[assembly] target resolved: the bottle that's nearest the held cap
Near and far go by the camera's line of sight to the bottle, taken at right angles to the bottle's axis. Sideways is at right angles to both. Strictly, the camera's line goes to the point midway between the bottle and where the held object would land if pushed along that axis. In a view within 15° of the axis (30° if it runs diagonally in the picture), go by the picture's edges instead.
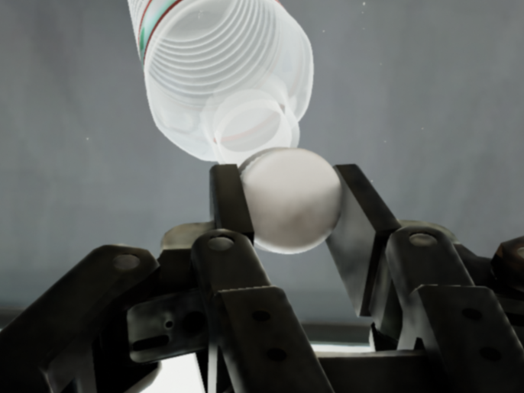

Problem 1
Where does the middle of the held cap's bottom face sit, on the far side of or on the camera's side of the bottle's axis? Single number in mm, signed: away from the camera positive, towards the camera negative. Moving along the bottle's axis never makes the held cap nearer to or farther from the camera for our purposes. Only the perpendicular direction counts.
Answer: -1

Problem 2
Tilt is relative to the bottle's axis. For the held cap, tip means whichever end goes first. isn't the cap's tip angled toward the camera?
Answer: no

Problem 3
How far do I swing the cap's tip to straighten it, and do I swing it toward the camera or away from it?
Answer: 30°, toward the camera

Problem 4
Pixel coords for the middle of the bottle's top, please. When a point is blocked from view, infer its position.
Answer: (255, 142)

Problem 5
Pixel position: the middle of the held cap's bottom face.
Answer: (278, 200)

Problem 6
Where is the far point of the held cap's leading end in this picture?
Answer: (302, 245)

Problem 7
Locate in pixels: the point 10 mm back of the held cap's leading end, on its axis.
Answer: (286, 200)

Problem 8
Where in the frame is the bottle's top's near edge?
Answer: (242, 111)

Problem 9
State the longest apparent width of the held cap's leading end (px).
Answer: 106

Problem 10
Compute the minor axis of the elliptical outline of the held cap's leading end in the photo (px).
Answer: 102

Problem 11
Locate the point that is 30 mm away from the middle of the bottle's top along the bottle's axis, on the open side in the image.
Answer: (278, 194)

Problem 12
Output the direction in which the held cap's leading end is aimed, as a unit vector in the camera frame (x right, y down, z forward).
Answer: [-0.02, -0.14, 0.99]

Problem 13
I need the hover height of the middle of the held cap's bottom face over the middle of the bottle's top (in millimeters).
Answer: 33

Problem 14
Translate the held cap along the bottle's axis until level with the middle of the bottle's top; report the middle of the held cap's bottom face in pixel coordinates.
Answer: (253, 141)

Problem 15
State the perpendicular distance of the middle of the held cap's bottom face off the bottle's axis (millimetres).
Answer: 1
